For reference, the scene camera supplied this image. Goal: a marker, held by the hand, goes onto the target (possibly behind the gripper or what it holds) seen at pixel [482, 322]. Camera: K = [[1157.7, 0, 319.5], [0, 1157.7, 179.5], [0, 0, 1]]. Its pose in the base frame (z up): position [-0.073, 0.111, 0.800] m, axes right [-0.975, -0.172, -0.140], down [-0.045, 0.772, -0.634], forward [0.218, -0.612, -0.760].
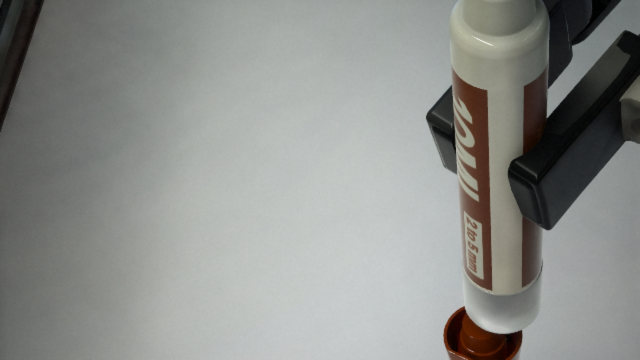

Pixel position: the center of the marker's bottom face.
(502, 301)

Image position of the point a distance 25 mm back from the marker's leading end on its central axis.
(501, 239)

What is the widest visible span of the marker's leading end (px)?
77 px

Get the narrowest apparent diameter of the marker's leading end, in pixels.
64 px

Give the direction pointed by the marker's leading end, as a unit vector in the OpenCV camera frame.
[0.13, 0.62, 0.77]

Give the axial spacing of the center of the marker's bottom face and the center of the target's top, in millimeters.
3.0 mm

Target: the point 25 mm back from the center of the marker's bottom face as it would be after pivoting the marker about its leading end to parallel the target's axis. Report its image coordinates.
(500, 237)

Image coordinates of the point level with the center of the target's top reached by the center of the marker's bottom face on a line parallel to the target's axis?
(502, 308)

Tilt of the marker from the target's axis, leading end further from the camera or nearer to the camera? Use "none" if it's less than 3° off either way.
none

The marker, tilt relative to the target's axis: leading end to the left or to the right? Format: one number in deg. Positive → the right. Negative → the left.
-1

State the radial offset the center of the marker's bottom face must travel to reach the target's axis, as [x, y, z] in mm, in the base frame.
[4.5, 4.3, 0.0]

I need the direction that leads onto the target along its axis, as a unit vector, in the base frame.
[0.00, 0.00, -1.00]

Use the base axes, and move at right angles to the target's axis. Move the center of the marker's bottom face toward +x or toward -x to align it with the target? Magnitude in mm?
+x, 4.5 mm

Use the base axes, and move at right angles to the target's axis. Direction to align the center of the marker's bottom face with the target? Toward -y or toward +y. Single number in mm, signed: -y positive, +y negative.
-4.3

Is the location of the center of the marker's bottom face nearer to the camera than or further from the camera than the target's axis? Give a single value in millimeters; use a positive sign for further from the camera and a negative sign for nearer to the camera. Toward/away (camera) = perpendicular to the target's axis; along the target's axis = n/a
3.8

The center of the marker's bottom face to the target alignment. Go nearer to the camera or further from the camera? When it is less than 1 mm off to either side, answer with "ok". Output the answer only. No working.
nearer

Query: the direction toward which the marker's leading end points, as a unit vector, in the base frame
[0.01, -0.01, -1.00]
